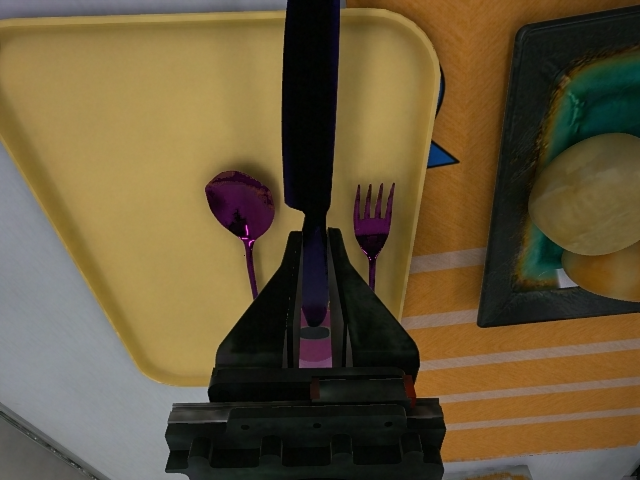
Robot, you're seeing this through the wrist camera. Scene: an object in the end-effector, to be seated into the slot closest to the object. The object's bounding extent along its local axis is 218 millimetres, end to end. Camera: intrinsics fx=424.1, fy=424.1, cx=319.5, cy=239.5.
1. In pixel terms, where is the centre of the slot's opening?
(314, 332)
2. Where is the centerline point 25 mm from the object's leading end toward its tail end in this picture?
(313, 306)
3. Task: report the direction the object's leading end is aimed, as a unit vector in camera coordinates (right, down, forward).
[-0.01, 0.61, 0.79]
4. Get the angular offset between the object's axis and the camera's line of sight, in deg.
26.5
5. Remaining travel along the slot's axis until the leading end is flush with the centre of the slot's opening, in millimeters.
0 mm
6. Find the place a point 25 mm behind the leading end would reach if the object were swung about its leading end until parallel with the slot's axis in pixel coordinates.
(312, 307)
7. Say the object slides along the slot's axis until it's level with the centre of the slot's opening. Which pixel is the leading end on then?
(313, 325)
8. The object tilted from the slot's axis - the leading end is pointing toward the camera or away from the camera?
Toward
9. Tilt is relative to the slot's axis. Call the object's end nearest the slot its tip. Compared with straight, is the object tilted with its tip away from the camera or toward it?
It's tilted with its tip toward the camera.
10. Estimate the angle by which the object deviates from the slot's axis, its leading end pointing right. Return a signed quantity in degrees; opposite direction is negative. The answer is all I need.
-2.0
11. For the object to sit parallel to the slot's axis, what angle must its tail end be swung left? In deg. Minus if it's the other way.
2.0
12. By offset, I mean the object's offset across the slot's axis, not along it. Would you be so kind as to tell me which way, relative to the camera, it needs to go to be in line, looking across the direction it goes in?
Toward the camera
